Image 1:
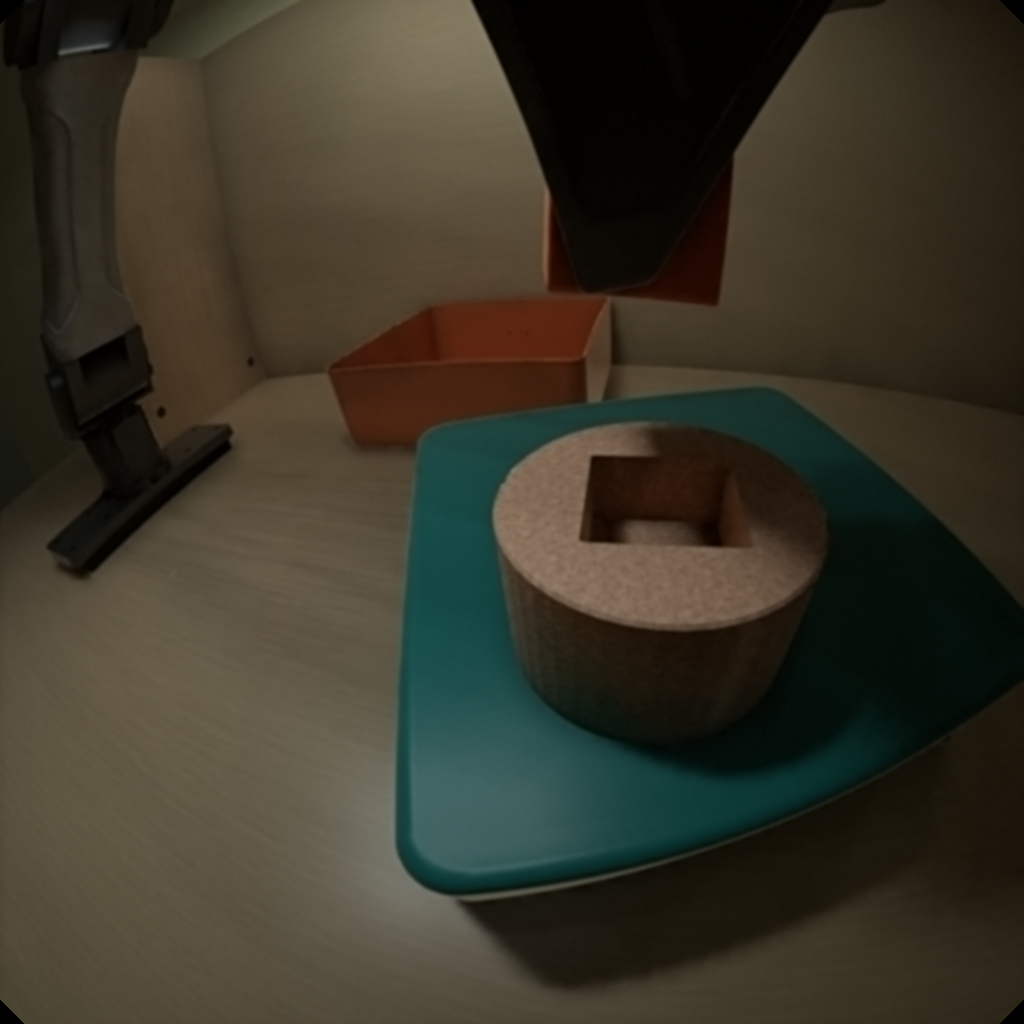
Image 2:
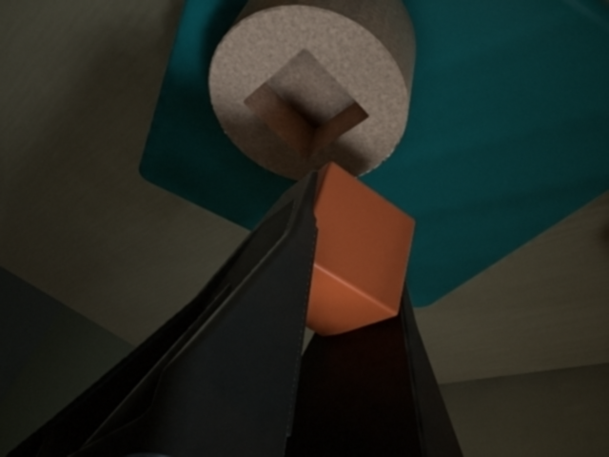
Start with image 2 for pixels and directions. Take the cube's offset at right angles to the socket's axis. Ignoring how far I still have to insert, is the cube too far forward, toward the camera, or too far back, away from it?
It's too far back.

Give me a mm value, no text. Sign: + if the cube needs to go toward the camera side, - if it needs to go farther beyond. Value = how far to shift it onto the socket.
3

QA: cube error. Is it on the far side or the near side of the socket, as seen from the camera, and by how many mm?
Far side, 3 mm

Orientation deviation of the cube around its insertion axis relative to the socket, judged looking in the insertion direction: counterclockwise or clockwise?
counterclockwise

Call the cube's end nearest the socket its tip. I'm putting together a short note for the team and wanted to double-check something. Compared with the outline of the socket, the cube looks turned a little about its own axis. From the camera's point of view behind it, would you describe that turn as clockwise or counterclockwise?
Counterclockwise

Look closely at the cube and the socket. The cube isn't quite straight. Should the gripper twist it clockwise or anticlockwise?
clockwise

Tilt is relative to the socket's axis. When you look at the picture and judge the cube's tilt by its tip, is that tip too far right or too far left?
The tip is too far right.

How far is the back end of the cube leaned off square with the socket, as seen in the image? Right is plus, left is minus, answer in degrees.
-3°

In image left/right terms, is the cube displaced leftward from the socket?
No

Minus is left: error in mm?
20 mm

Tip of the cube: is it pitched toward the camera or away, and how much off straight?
Toward, 6°

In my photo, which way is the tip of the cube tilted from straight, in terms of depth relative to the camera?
Toward the camera

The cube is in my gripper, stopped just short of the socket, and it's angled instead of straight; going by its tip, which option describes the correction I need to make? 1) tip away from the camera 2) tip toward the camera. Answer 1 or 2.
1
